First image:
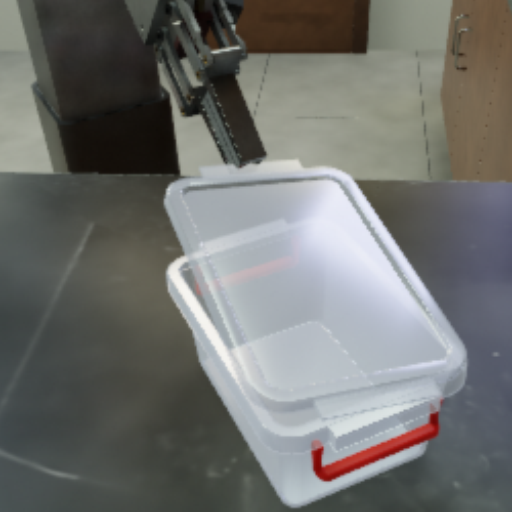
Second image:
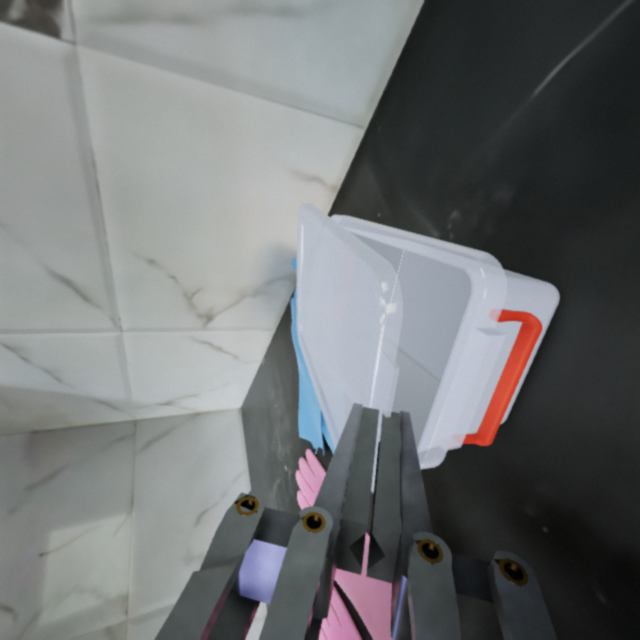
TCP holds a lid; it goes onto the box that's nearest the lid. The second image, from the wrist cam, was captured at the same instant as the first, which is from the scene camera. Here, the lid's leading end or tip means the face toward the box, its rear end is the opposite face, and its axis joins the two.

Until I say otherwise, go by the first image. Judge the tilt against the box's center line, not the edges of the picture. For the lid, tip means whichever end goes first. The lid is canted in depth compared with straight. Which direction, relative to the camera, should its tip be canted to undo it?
Toward the camera
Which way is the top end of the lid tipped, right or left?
It's tipped right.
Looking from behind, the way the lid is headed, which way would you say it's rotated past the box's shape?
Clockwise.
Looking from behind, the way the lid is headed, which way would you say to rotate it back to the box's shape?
Counterclockwise.
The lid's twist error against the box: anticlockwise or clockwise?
The twist error is clockwise.
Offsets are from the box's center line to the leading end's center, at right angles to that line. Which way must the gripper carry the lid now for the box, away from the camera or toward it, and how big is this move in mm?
Toward the camera, 2 mm.
